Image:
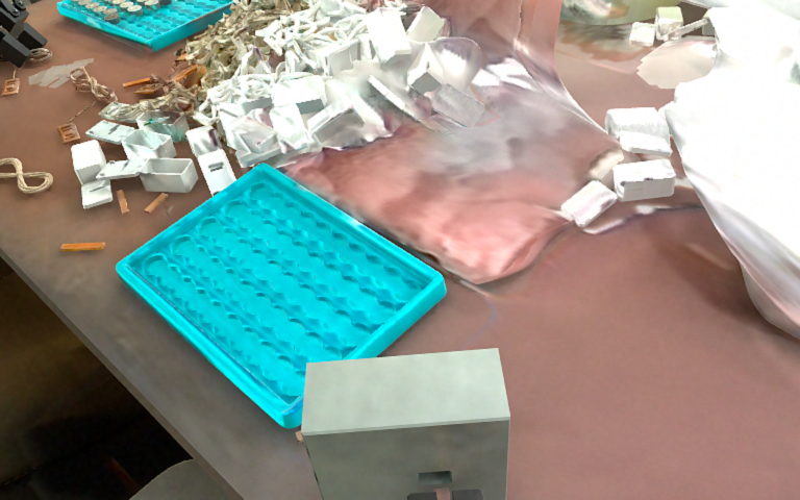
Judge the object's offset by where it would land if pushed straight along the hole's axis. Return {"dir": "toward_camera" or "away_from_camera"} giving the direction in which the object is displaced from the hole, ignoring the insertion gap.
{"dir": "away_from_camera"}
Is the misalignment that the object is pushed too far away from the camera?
Yes
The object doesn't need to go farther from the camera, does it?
No, it doesn't.
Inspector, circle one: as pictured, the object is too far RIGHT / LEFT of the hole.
Right
